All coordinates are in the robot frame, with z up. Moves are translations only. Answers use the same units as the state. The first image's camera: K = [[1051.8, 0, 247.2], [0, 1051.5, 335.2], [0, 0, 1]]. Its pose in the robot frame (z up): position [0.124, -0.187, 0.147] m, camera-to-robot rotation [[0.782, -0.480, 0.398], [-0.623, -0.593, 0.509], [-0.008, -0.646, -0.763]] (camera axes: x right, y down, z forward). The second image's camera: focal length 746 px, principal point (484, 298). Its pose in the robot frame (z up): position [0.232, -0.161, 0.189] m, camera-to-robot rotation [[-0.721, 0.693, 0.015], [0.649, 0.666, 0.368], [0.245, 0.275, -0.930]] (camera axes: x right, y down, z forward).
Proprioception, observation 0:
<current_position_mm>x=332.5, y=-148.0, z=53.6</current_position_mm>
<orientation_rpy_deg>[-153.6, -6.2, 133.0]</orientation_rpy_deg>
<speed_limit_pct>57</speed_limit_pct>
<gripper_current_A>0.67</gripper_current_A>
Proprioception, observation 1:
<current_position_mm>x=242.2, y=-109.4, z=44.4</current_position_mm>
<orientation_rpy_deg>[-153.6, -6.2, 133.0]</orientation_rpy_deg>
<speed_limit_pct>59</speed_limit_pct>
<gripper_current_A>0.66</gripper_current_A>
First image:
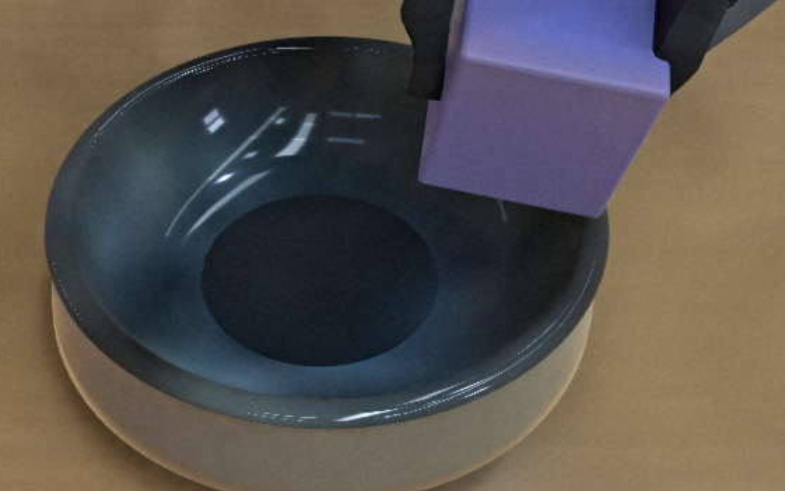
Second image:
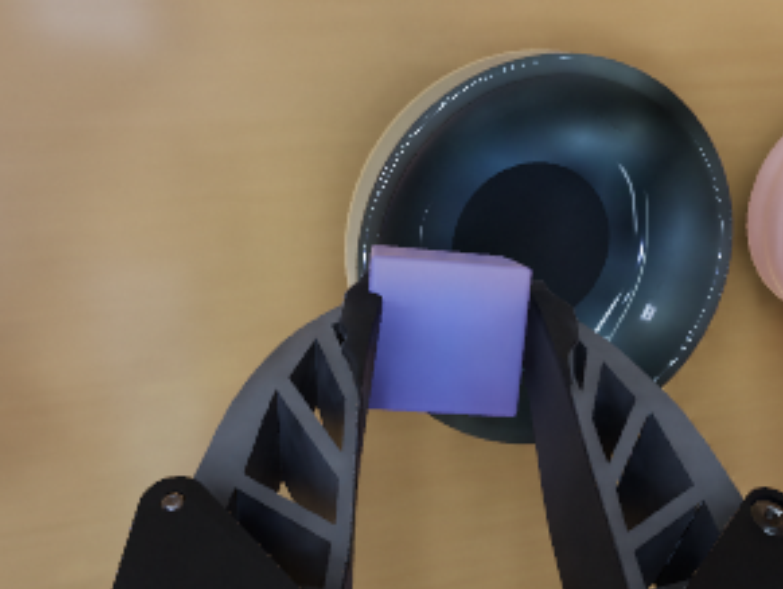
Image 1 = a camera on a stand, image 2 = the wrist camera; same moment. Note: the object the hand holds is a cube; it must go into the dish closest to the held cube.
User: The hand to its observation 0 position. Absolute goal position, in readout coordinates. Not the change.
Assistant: x=332.5, y=-148.0, z=53.6

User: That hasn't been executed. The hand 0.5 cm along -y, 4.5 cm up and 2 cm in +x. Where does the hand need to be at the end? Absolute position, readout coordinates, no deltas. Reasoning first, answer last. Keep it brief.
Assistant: Now at x=242.2, y=-109.4, z=44.4
Move by x=20.0, y=-5.0, z=45.0
x: 242.2 + 20.0 = 262.2
y: -109.4 - 5.0 = -114.4
z: 44.4 + 45.0 = 89.4
Answer: x=262.2, y=-114.4, z=89.4
